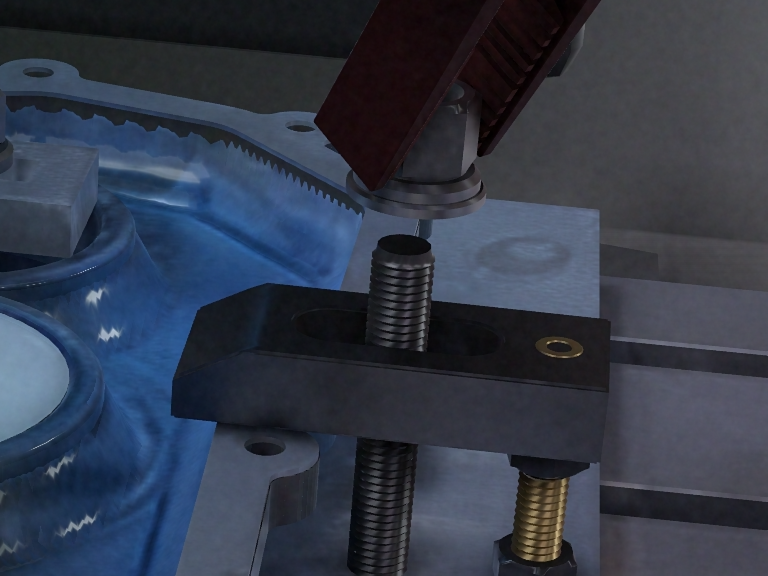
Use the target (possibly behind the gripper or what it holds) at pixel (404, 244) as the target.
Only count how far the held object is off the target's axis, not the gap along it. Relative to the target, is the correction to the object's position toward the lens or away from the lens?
Away from the lens

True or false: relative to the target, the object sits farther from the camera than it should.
False

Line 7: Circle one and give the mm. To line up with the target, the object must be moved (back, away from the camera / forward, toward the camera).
Back, away from the camera, 5.7 mm

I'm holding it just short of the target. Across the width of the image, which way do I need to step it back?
To the left.

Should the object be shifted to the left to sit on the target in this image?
Yes

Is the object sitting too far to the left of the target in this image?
No
